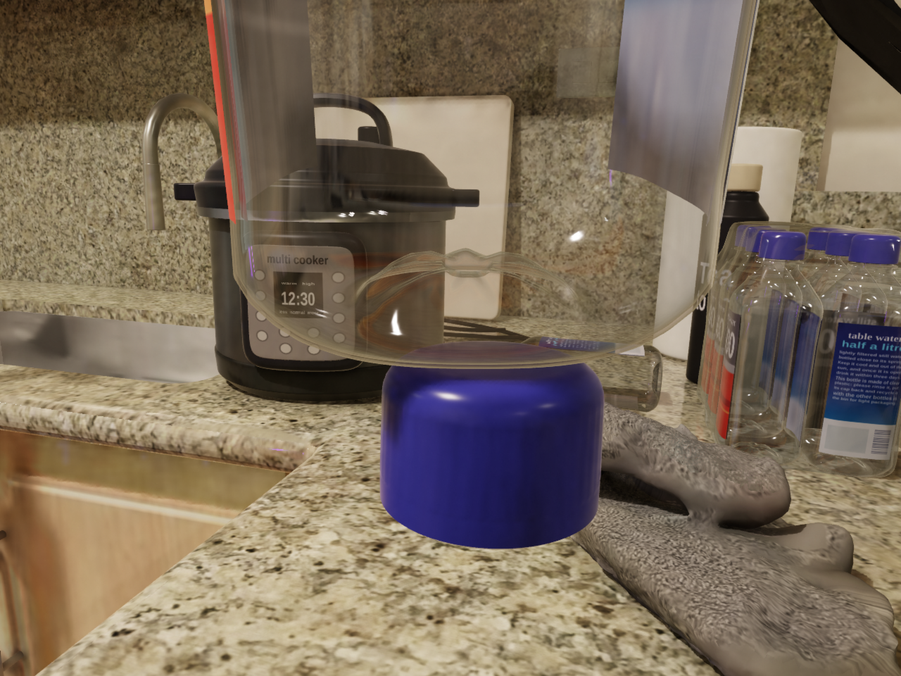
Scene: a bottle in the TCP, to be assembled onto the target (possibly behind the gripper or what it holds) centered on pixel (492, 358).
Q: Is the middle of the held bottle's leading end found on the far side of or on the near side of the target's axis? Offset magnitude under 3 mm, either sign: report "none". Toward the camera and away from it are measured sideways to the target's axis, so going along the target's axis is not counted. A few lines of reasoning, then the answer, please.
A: Leading end at [466, 306], target at [492, 358]
Gap along the axis ≈ 5.0 mm
Pushed straight on, it lands at [466, 337]
Its miss has a component of 20.0 px to the far side
Scale that way ≈ 1.56 px/mm
Offset = 20.0 / 1.56 = 12.8 mm
So: far side
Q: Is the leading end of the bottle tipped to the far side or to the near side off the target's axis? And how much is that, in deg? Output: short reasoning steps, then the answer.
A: If it were straight, the bottle would be seen about 80° from end-on
It's seen about 70° from end-on
Its upper end leans 80 - 70 = 10° to the near side, so its leading end points to the far side
So: 10° to the far side
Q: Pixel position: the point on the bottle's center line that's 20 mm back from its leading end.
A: [469, 176]
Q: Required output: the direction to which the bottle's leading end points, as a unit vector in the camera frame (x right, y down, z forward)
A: [-0.01, 0.92, 0.39]
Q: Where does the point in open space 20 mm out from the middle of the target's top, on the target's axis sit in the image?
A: [498, 211]
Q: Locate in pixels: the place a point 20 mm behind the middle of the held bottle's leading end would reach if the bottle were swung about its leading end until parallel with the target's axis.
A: [470, 174]
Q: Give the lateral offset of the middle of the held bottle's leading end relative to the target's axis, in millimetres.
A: 13.4
